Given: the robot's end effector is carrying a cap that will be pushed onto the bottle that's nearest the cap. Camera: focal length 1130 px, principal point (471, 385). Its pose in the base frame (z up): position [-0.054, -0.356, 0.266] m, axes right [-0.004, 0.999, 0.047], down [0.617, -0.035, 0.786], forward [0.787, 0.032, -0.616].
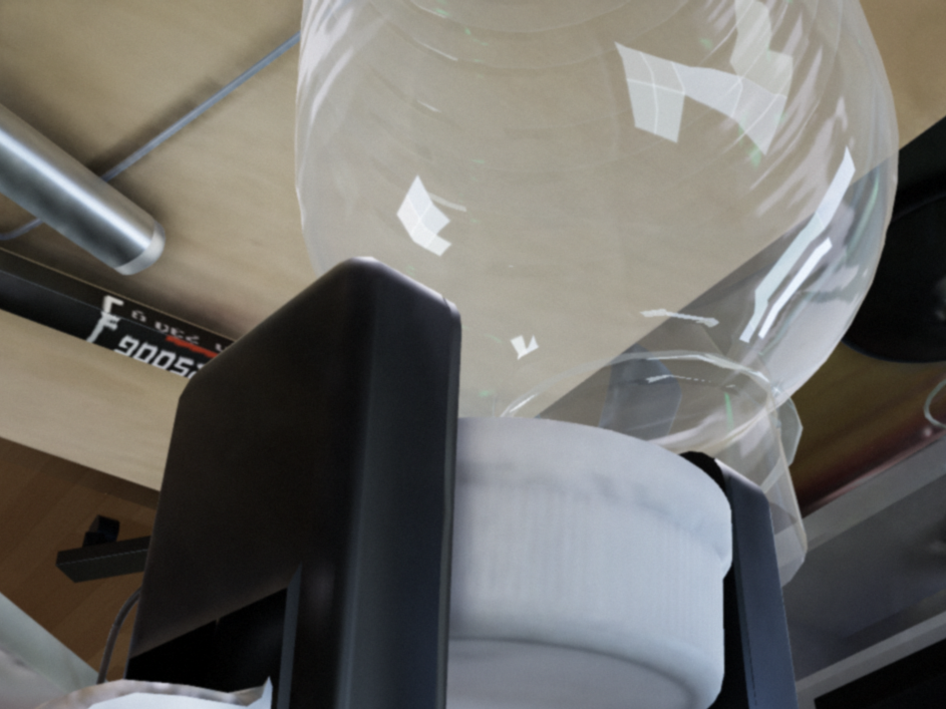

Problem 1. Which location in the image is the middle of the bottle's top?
(641, 468)
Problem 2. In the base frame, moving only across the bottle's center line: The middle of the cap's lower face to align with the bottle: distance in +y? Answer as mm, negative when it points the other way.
12.4
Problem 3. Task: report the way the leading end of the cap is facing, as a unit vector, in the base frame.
[-0.14, 0.12, -0.98]
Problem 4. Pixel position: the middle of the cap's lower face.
(514, 515)
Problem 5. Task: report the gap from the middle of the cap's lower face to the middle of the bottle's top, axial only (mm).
14.0 mm
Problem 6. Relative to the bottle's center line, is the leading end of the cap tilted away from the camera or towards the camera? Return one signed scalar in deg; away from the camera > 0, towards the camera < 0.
-7.2
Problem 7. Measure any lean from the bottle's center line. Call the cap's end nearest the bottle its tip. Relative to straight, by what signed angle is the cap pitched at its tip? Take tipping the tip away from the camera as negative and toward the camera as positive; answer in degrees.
+7.2°
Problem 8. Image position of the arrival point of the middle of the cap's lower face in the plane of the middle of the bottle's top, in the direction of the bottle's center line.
(501, 354)
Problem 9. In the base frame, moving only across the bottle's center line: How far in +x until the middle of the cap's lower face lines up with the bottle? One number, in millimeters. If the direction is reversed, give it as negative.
16.0
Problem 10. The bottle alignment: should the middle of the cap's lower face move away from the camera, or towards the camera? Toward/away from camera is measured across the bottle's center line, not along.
Away
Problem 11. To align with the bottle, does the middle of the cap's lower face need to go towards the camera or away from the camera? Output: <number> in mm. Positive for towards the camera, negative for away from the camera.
-17.7
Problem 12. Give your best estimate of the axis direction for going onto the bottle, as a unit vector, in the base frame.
[0.00, 0.00, -1.00]
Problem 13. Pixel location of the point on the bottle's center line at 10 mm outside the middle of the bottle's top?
(658, 570)
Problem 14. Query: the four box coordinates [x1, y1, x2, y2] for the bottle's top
[480, 366, 802, 548]
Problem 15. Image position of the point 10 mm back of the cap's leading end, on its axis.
(506, 662)
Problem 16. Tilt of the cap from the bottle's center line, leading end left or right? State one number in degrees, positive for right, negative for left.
7.8
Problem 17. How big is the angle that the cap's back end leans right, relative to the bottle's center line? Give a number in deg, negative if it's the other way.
-7.8
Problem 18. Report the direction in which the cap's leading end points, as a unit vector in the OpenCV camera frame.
[0.07, -0.87, 0.50]
